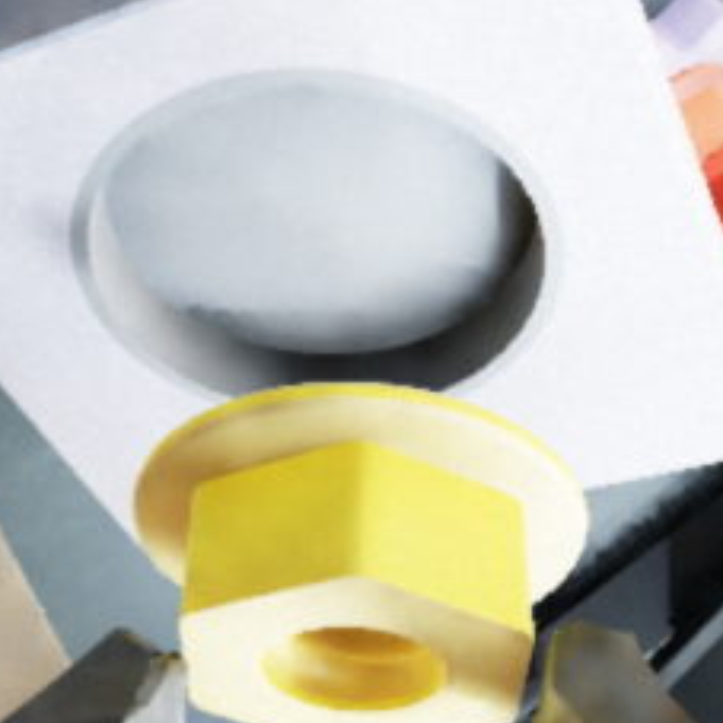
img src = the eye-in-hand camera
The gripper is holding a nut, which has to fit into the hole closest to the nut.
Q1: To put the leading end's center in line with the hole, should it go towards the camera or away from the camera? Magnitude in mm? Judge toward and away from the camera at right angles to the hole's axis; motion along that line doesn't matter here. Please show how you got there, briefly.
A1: Leading end at (357, 510), hole at (314, 265)
Gap along the axis ≈ 22.1 mm
Pushed straight in, it lands at (364, 301)
Its miss has a component of 32.2 px away from the camera
Scale that way ≈ 7.91 px/mm
Offset = 32.2 / 7.91 = 4.1 mm
Answer: 4.1 mm towards

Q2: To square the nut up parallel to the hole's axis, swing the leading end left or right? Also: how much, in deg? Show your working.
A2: Leading end at (357, 510)
10 mm back along its center line: (354, 636)
If it were straight, that would be at (353, 630)
The difference has a component of 1.6 px right
At about 14.07 px/mm, that's 1.6 / 14.07 = 0.1 mm
Its rear end leans asin(0.1 / 10) = 1° that way, so its leading end points left
Answer: 1° right

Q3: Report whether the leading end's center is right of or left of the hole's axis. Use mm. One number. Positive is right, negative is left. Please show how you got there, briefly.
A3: Leading end at (357, 510), hole at (314, 265)
Gap along the axis ≈ 22.1 mm
Pushed straight in, it lands at (364, 301)
Its miss has a component of 52.5 px right
Scale that way ≈ 11.23 px/mm
Offset = 52.5 / 11.23 = 4.7 mm
Answer: 4.7

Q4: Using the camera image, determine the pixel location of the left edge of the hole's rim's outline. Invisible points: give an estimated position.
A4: (88, 251)

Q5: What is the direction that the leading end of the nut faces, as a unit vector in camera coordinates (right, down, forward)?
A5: [0.07, -0.67, 0.74]

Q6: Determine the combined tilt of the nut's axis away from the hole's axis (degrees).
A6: 4
